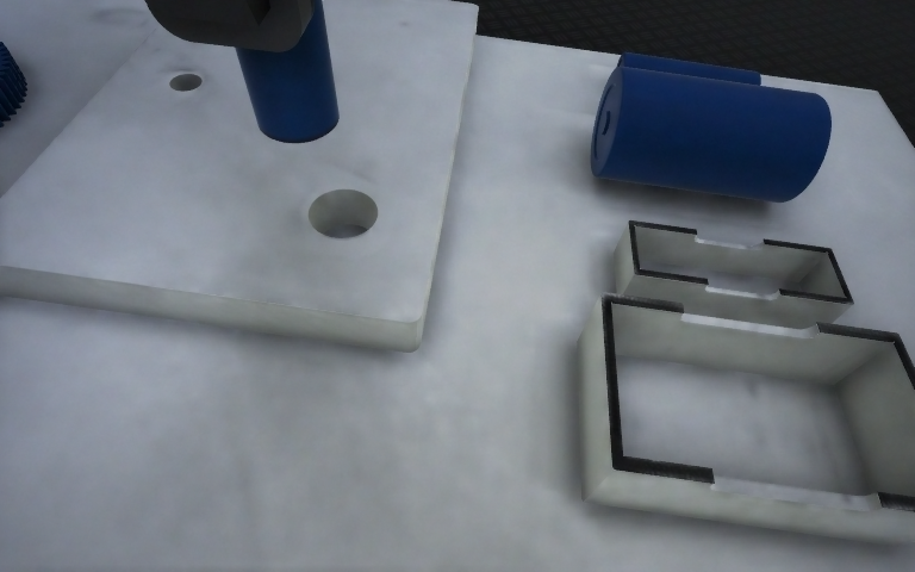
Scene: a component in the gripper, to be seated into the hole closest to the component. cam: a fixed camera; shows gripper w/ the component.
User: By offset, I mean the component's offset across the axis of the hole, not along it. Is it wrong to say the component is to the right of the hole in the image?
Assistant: Yes
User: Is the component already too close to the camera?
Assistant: Yes
